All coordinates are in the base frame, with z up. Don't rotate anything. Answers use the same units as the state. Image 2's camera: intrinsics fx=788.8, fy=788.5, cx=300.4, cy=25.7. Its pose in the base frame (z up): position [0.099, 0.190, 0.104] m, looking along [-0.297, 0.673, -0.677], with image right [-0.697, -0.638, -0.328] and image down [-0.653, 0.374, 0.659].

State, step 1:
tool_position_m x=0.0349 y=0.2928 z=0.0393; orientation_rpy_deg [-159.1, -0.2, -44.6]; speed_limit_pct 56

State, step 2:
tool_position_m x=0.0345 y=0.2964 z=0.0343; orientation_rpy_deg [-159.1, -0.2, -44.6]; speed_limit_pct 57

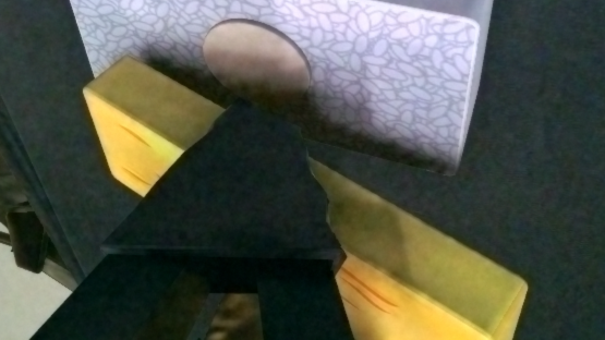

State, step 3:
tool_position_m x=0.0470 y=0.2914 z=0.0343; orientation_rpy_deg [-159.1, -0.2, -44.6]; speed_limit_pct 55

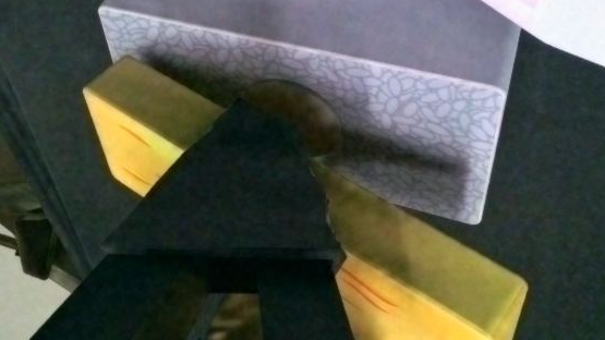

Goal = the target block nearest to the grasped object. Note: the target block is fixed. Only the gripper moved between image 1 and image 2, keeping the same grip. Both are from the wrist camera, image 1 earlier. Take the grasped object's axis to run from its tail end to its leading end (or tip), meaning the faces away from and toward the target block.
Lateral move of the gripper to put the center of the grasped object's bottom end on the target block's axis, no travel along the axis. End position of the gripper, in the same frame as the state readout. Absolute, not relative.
x=0.0532 y=0.2947 z=0.0343
